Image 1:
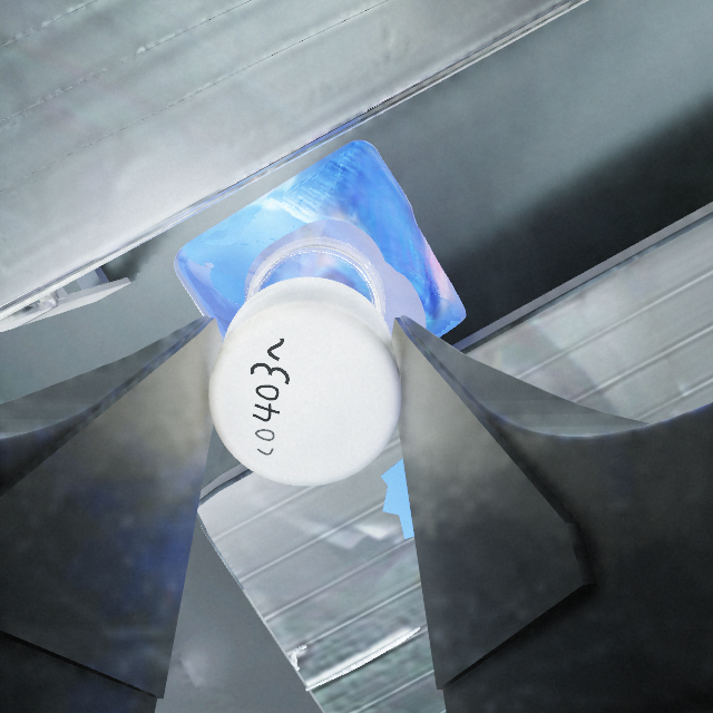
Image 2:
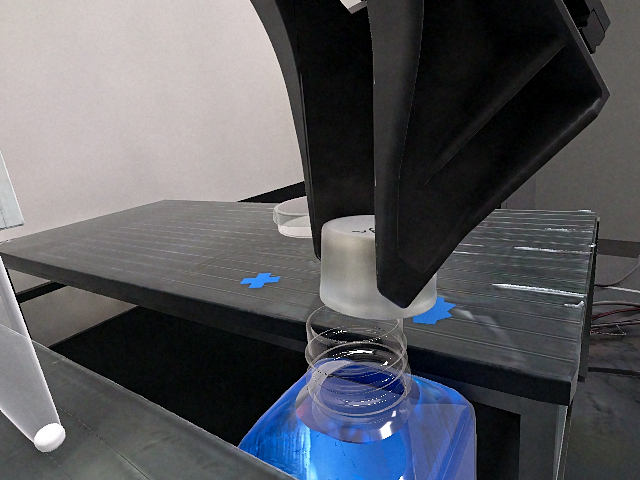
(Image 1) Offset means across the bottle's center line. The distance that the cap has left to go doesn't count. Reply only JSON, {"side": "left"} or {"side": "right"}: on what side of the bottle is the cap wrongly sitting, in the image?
{"side": "left"}

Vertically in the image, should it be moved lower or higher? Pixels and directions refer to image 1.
Higher

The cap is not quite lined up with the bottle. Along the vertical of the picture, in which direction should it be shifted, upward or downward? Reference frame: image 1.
Upward

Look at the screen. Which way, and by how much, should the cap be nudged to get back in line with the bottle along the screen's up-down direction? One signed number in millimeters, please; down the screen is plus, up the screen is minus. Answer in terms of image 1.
-9.9 mm

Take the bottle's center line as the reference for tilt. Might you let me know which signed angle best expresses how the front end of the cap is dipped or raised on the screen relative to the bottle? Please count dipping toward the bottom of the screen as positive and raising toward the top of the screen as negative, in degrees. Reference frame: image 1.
-6°
